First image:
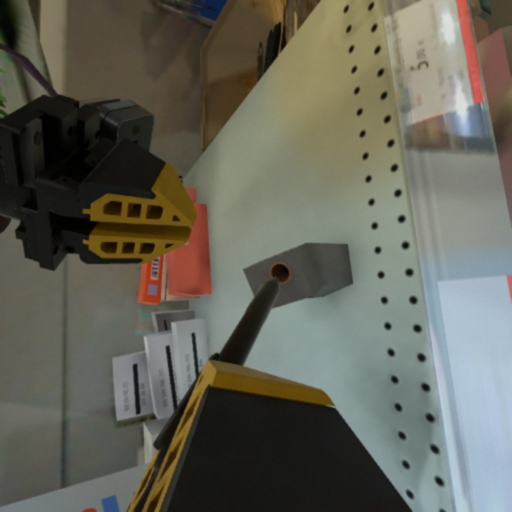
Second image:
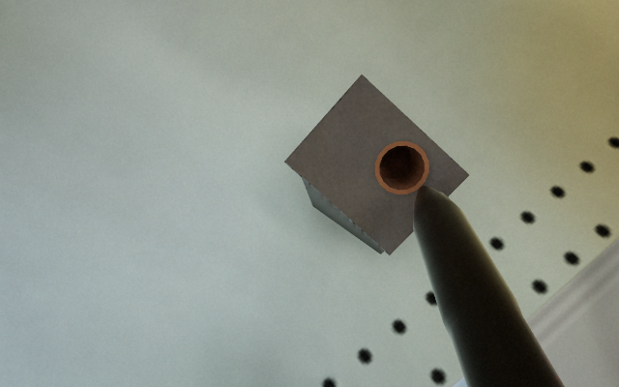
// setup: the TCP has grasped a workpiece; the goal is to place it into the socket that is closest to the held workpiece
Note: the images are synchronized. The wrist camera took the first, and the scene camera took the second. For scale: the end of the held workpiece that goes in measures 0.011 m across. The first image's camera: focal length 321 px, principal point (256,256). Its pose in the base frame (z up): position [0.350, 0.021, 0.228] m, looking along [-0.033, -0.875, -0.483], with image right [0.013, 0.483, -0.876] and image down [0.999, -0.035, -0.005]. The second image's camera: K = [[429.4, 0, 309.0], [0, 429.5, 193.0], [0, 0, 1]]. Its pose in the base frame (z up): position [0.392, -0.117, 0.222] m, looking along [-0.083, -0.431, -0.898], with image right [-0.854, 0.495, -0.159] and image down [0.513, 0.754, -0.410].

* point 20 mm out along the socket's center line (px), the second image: (414,178)
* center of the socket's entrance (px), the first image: (280,273)
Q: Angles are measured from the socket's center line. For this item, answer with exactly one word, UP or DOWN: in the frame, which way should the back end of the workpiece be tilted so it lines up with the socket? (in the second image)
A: UP
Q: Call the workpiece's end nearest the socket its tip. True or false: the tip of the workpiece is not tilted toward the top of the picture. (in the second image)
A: False
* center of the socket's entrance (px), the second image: (401,168)
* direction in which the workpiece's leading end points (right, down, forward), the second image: [0.06, -0.39, 0.92]
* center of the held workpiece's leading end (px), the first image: (276,278)
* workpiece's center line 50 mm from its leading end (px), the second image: (485,321)
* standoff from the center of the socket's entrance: 17.7 mm
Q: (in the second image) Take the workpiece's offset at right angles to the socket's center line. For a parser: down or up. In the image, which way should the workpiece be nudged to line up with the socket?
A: up
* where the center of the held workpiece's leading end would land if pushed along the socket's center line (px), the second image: (411,180)
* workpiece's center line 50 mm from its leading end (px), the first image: (254,316)
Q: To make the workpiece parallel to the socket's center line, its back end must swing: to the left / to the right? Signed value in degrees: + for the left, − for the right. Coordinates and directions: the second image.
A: -1
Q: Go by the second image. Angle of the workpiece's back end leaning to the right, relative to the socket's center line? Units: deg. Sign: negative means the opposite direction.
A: -1
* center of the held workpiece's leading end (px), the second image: (424,191)
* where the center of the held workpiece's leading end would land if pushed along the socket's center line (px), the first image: (286,272)
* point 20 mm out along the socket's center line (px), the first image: (268,280)
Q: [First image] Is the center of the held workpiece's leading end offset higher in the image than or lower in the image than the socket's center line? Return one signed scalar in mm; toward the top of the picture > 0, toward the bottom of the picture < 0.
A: 1.3
